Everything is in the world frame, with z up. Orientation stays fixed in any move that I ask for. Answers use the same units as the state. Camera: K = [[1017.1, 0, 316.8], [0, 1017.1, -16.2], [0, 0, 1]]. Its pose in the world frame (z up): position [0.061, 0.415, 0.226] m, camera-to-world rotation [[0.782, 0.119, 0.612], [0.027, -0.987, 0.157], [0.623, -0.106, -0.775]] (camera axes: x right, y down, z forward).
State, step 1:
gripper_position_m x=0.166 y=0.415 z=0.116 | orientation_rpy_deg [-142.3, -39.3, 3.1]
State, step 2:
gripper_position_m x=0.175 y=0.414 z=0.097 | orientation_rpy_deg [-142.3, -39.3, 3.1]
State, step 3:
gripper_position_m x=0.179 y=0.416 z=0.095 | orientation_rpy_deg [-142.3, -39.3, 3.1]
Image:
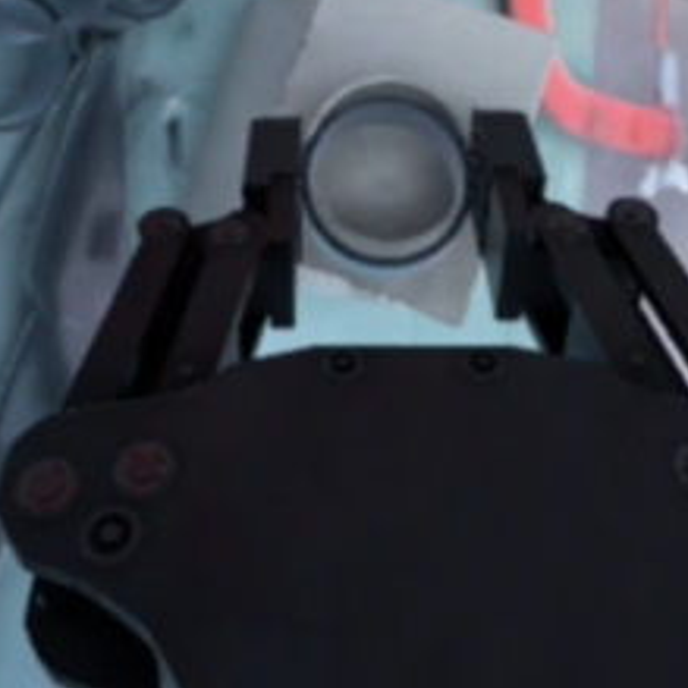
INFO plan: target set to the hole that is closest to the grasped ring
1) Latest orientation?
[-142.3, -39.3, 3.1]
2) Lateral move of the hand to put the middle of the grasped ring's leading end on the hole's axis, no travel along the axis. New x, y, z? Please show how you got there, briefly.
Now at x=0.179 y=0.416 z=0.095
Move by x=0.001 y=0.008 z=0.000
x: 0.179 + 0.001 = 0.180
y: 0.416 + 0.008 = 0.424
z: 0.095 + 0.000 = 0.095
So: x=0.180 y=0.424 z=0.095
